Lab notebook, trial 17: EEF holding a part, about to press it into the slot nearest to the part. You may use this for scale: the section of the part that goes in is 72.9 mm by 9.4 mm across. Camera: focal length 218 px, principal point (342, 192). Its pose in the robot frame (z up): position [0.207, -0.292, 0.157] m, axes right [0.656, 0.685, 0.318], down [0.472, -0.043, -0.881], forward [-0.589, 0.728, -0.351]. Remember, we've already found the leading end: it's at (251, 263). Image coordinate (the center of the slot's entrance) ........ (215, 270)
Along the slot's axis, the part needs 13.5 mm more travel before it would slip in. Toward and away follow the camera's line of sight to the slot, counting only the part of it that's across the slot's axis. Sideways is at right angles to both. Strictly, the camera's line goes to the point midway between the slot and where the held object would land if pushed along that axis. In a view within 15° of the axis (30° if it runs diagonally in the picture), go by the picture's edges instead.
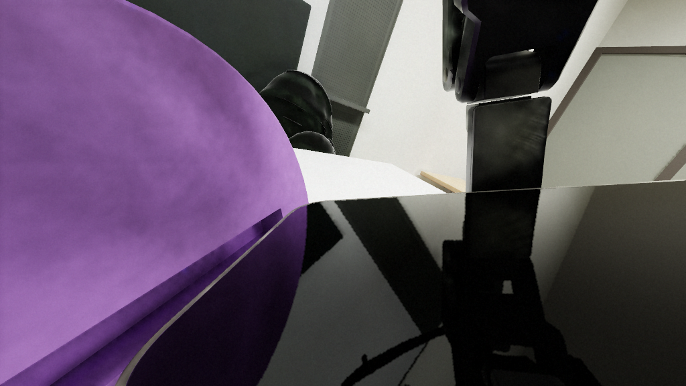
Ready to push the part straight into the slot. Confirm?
No. Tilt the part's back end 2° down in the image and 3° towards the camera, pivoting on its leading end. Shift the part 2.5 mm down in the image and 1.9 mm away from the camera. Then push it straight in.

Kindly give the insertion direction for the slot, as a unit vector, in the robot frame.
[-0.78, -0.44, -0.45]

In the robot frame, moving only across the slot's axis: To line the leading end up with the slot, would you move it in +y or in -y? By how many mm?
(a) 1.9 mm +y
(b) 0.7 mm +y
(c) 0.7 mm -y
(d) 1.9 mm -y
b

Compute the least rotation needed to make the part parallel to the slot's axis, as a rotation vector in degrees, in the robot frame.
[2, 1, -4]

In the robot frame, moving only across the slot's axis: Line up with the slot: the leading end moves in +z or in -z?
-z

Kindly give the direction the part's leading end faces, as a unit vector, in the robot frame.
[-0.74, -0.51, -0.44]
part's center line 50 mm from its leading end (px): (453, 265)
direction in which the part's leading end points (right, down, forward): [-0.97, 0.06, 0.22]
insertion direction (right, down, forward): [-0.96, 0.04, 0.29]
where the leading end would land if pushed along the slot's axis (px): (212, 260)
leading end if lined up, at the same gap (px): (254, 272)
